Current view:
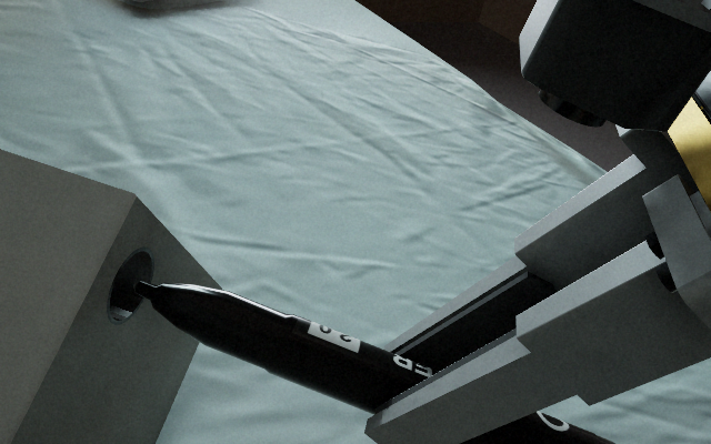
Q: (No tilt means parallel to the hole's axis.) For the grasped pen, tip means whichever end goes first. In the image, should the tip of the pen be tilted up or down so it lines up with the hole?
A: down
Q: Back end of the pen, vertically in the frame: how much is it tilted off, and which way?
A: 2°, down
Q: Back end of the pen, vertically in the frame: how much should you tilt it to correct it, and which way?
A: 2°, up
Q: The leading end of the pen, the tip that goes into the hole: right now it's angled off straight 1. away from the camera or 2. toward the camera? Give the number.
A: 2
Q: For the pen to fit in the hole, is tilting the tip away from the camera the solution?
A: Yes
